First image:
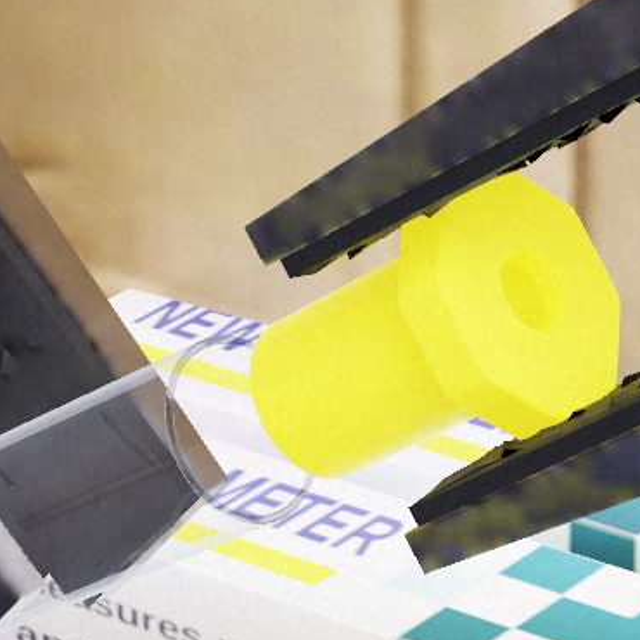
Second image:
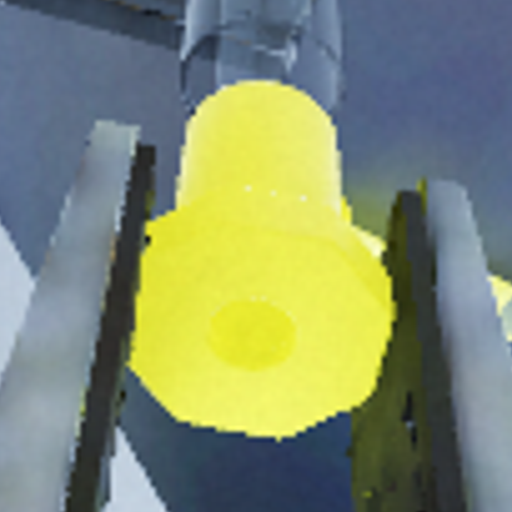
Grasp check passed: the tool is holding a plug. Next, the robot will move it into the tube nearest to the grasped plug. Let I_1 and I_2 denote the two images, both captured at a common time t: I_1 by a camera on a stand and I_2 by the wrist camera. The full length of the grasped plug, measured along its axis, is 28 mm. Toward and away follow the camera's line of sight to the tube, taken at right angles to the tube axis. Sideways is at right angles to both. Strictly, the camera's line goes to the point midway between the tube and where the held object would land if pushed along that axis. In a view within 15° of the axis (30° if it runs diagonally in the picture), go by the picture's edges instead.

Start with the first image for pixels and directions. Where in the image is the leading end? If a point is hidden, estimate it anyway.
(308, 400)
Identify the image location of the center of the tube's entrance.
(244, 428)
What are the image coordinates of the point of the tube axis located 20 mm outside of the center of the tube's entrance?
(383, 367)
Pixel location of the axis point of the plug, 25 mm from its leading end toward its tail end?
(503, 304)
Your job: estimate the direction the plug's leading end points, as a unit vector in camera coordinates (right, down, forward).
[-0.61, 0.28, 0.74]
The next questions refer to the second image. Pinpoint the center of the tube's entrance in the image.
(261, 87)
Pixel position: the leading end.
(261, 143)
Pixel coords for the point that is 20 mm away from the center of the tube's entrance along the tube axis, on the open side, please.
(258, 215)
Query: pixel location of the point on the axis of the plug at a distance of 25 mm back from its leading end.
(253, 308)
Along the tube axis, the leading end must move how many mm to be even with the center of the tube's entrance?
9.3 mm
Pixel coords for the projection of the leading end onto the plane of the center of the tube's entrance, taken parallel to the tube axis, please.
(262, 87)
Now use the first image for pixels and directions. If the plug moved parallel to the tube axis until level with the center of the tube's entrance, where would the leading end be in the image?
(245, 428)
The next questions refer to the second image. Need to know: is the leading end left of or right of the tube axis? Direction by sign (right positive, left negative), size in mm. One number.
0.1
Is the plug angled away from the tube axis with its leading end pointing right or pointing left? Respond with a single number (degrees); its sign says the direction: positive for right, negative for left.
1
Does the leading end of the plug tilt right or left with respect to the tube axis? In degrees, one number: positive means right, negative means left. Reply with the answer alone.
1
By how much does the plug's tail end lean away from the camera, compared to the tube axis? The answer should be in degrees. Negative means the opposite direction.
-6
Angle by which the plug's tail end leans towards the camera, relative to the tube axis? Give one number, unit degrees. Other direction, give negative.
6
